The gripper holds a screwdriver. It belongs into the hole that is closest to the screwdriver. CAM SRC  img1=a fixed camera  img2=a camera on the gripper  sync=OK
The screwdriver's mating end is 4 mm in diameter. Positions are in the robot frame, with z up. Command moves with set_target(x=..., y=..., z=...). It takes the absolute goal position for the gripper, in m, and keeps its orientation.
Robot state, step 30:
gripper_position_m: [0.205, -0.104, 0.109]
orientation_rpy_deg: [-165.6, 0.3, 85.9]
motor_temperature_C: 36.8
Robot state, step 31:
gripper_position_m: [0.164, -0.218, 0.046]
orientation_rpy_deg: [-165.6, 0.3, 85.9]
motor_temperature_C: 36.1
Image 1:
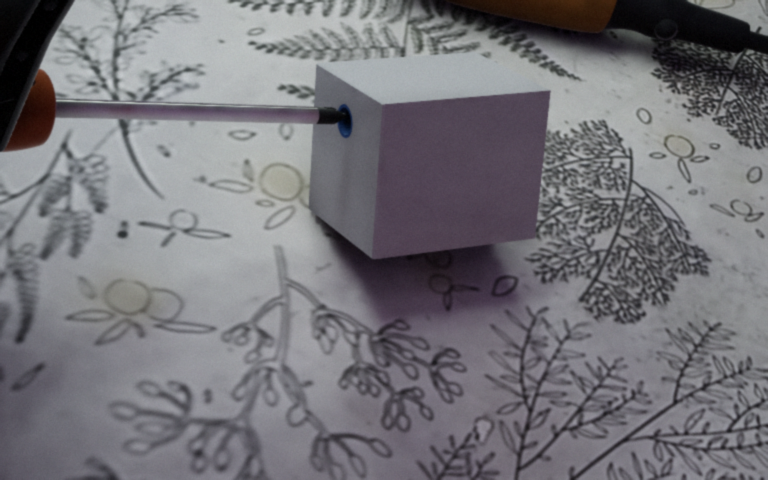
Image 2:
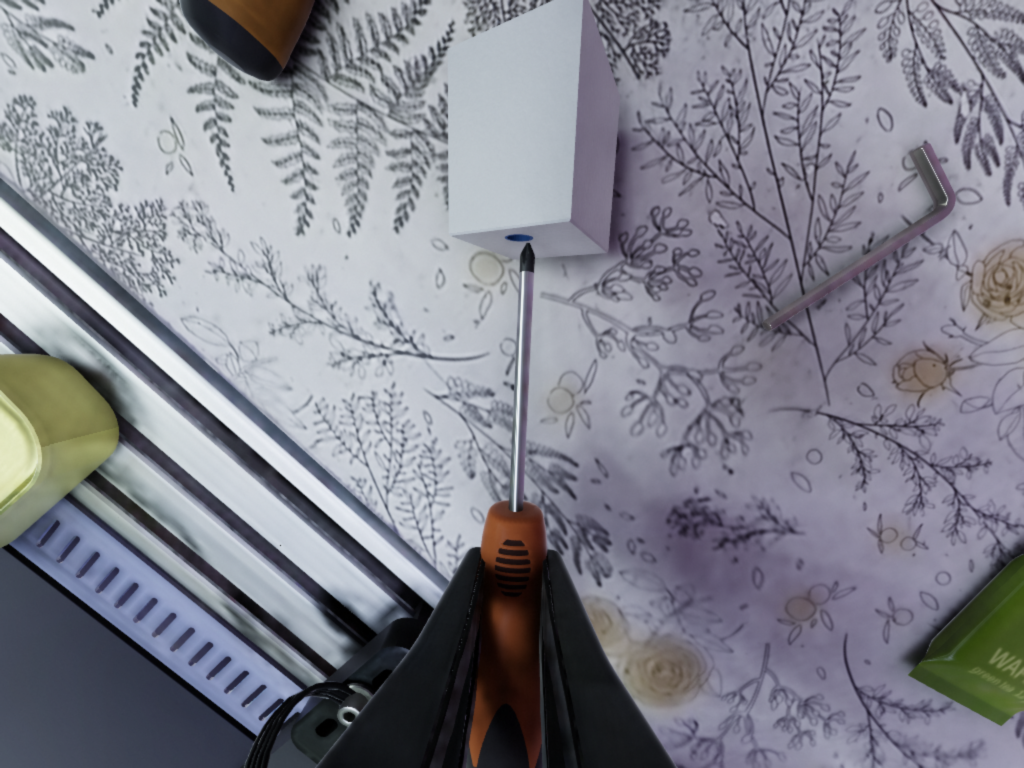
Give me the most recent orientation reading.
[-165.6, 0.3, 85.9]

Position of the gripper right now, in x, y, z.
[0.164, -0.218, 0.046]

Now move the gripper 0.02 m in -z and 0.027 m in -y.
set_target(x=0.164, y=-0.245, z=0.026)
